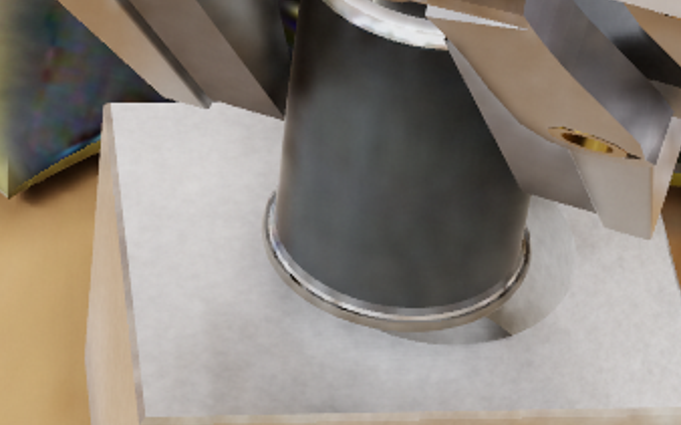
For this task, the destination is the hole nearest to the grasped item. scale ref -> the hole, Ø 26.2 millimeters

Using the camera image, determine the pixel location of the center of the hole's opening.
[437, 243]

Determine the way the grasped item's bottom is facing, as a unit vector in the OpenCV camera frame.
[-0.10, 0.75, 0.65]

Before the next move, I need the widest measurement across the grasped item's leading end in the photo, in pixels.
272

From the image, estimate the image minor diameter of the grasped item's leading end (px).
176

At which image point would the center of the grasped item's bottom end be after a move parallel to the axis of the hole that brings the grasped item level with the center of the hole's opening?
[393, 260]

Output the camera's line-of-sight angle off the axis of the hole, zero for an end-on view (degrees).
46.1

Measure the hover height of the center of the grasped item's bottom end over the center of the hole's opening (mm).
2.6

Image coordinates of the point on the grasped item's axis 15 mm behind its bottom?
[415, 115]

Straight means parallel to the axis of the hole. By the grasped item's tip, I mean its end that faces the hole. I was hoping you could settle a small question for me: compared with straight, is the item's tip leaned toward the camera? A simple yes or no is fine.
Yes

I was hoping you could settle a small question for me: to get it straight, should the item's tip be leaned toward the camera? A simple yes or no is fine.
No

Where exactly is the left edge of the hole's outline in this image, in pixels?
[299, 221]

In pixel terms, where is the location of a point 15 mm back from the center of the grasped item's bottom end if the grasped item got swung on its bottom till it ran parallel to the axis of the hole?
[414, 121]

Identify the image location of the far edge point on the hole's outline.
[452, 150]

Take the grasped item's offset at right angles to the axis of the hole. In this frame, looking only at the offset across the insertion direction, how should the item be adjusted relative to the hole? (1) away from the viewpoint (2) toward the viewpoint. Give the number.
1

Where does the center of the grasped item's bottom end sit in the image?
[396, 240]

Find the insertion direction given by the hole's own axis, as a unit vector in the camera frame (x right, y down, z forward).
[-0.09, 0.71, 0.70]

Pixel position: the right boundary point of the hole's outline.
[576, 266]
